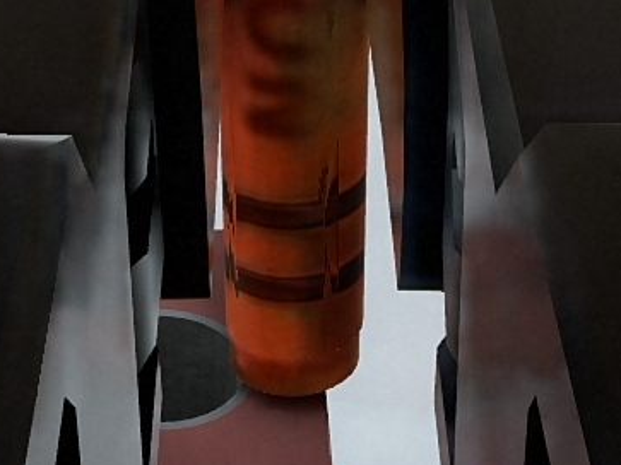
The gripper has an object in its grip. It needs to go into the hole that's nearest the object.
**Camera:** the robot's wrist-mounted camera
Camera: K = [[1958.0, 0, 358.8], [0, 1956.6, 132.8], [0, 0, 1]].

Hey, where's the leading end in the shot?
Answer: [295, 364]
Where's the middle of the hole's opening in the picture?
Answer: [160, 367]
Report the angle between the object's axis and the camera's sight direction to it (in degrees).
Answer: 48°
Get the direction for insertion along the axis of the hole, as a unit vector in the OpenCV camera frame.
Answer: [-0.08, 0.73, 0.68]
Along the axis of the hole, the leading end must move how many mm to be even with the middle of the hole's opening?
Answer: 1 mm
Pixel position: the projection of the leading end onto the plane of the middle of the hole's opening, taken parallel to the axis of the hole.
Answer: [294, 373]
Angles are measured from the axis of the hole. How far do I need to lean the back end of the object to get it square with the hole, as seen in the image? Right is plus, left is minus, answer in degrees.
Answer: 4°
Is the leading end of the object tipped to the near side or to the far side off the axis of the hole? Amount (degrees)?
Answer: Near side, 7°
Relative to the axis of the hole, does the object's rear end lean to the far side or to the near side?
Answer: Far side
